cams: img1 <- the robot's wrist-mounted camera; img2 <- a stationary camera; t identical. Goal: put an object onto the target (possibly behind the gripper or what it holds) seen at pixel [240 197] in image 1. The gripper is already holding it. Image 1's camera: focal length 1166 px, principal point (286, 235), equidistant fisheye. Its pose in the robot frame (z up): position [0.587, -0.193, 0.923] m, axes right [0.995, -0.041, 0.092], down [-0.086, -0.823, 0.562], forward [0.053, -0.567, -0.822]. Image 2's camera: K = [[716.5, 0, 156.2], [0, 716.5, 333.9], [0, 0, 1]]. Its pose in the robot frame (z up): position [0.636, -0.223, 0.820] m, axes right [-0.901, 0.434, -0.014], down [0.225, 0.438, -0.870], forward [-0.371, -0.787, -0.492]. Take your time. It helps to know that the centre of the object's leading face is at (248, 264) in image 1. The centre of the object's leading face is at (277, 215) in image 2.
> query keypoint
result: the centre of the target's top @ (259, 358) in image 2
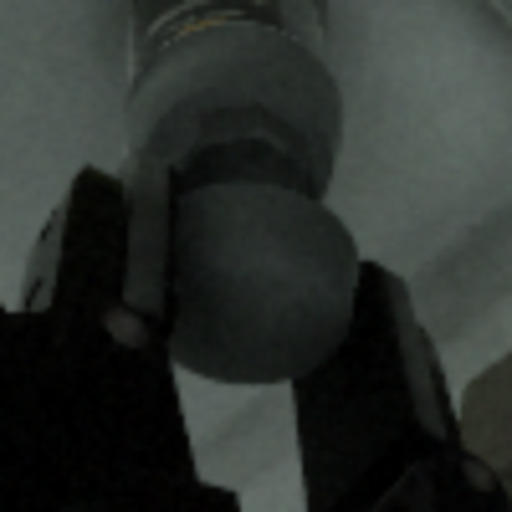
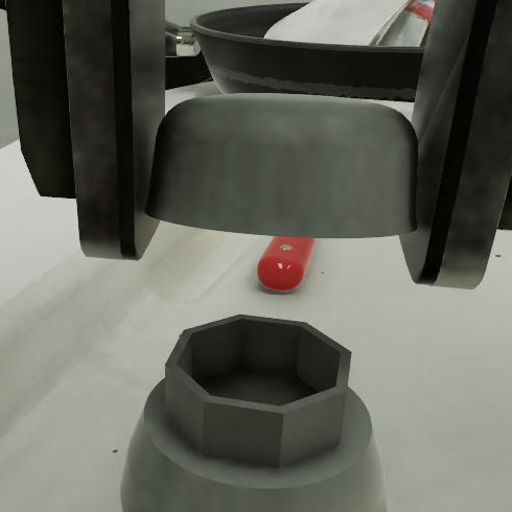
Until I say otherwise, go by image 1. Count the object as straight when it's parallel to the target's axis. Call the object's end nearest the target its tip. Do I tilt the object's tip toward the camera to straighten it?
No.
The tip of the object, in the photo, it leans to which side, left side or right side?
right
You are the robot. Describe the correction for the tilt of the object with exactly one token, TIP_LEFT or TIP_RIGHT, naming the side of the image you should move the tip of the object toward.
TIP_LEFT
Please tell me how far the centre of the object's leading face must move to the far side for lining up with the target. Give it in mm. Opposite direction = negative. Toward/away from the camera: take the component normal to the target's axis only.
1.8
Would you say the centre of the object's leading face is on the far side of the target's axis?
no
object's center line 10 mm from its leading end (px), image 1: (243, 318)
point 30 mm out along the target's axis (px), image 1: (253, 316)
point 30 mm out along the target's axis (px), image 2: (274, 129)
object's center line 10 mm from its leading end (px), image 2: (285, 126)
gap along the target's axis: 20.4 mm
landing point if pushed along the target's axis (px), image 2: (266, 364)
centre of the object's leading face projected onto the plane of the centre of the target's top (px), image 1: (240, 187)
